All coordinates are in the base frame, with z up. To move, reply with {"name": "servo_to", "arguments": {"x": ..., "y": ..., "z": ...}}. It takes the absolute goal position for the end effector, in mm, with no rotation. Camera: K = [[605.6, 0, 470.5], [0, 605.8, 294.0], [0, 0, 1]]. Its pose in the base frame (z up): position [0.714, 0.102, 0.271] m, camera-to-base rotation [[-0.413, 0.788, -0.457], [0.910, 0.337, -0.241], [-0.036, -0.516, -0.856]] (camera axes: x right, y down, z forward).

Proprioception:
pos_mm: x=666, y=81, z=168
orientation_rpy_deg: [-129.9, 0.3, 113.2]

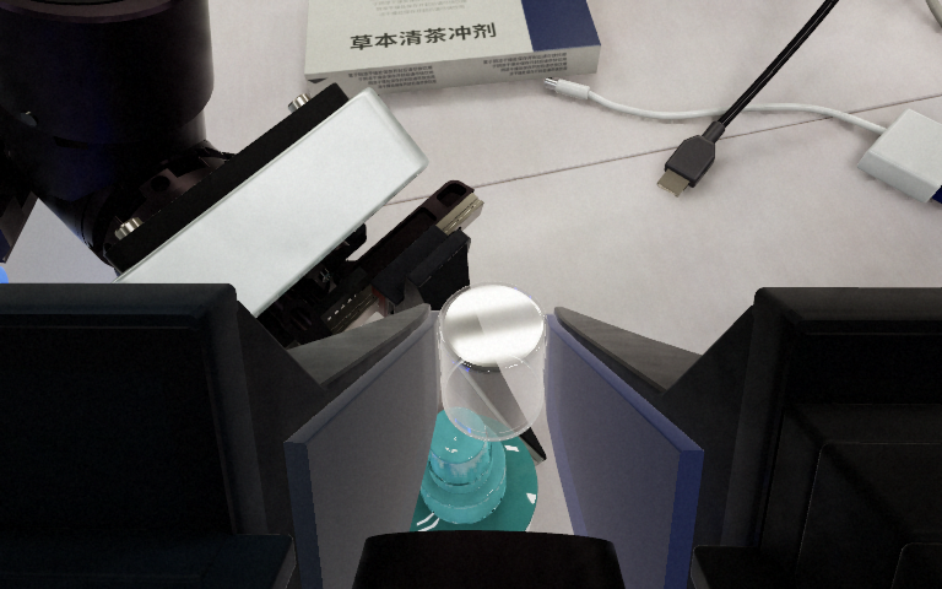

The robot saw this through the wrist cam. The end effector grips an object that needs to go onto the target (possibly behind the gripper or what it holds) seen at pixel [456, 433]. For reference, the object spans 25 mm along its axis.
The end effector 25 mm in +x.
{"name": "servo_to", "arguments": {"x": 691, "y": 81, "z": 168}}
